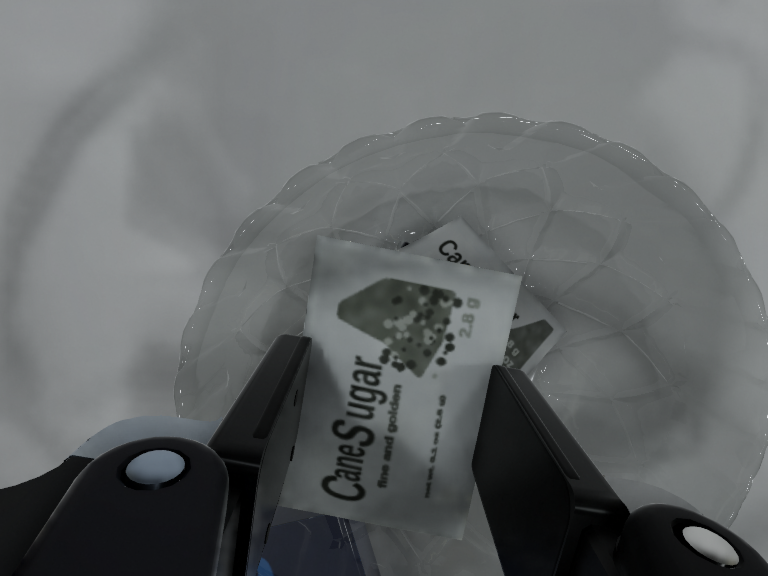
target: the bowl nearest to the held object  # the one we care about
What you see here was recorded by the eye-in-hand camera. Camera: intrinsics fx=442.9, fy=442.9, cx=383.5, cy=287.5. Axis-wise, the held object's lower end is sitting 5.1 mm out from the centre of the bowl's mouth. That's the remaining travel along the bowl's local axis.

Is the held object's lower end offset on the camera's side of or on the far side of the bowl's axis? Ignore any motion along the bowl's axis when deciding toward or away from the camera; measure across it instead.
camera's side

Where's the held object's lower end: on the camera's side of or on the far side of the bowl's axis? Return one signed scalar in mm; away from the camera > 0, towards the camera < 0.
-13.3

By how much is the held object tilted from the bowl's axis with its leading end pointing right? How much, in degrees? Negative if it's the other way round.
1
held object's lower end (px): (395, 398)
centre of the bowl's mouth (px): (474, 430)
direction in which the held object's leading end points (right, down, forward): [0.00, -0.21, 0.98]
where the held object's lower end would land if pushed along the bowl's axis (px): (394, 386)
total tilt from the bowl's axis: 1 degree
